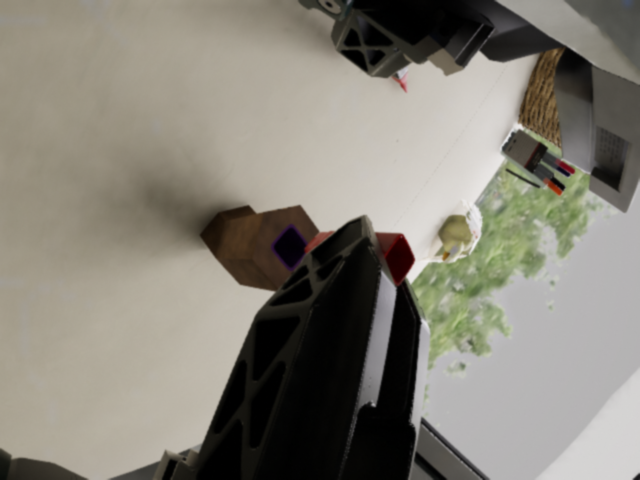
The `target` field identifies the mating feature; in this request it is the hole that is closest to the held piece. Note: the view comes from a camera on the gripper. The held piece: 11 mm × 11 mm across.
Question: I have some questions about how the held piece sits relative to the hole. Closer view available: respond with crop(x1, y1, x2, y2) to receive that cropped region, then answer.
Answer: crop(230, 150, 450, 370)
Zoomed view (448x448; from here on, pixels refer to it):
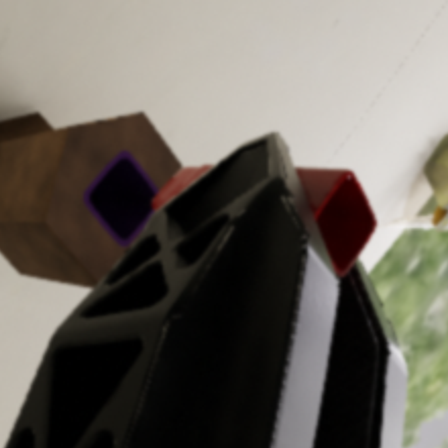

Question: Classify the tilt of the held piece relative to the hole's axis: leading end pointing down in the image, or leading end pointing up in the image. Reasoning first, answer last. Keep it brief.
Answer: Leading end at x=180, y=204
30 mm back along its center line: x=316, y=220
If it were straight, that would be at x=325, y=201
The difference has a component of 19.1 px down in the image
At about 7.55 px/mm, that's 19.1 / 7.55 = 2.5 mm
Its tail end leans asin(2.5 / 30) = 5° that way, so its leading end points up in the image
Answer: Up

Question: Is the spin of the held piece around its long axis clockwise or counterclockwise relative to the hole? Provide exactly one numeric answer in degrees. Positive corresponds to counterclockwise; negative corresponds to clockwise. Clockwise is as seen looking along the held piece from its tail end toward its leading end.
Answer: -1

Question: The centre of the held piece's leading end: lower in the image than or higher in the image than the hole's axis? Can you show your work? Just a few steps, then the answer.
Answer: Leading end at x=180, y=204, hole at x=124, y=198
Gap along the axis ≈ 18.0 mm
Pushed straight in, it lands at x=119, y=205
Its miss has a component of 7.0 px down in the image
Scale that way ≈ 5.23 px/mm
Offset = 7.0 / 5.23 = 1.3 mm
Answer: Lower

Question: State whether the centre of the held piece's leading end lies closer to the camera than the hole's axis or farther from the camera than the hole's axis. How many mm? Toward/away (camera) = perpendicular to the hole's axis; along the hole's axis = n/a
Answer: Closer, 1.2 mm

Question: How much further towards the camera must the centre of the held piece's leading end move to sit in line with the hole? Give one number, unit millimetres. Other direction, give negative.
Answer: -1.2

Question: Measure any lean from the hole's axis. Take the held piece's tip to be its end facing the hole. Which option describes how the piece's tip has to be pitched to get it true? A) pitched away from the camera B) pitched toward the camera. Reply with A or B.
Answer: B

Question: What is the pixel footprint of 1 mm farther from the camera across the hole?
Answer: 4.3

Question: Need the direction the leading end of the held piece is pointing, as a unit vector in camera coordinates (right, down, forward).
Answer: [-0.60, -0.04, 0.80]

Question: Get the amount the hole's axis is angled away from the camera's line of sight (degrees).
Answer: 35°

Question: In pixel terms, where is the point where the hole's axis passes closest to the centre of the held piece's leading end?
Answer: x=185, y=196
